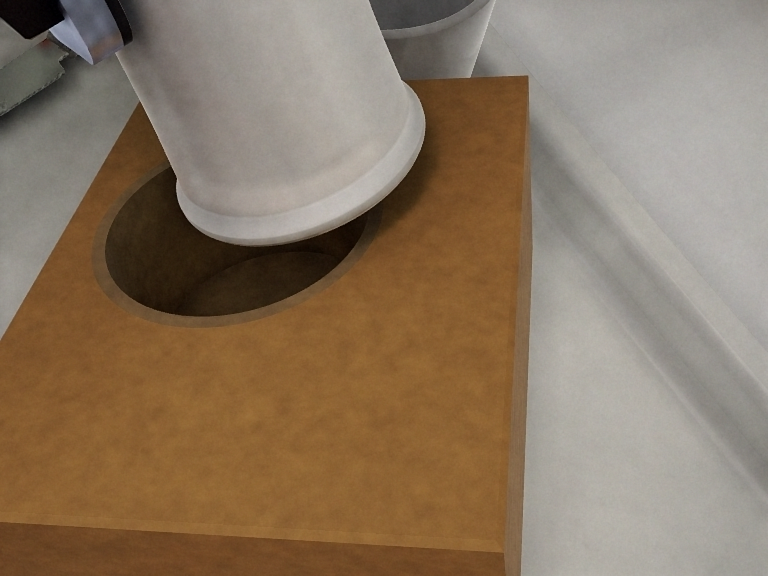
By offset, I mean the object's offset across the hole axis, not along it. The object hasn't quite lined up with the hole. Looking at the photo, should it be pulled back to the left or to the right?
It should be pulled back to the left.

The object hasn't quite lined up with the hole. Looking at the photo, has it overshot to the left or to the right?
It has overshot to the right.

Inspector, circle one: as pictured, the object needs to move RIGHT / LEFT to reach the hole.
Left

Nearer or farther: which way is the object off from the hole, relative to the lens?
Farther

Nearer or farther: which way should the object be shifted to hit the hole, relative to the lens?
Nearer

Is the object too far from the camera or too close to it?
Too far from the camera, by 2.3 mm.

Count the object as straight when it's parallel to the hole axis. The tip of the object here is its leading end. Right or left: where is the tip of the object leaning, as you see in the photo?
right
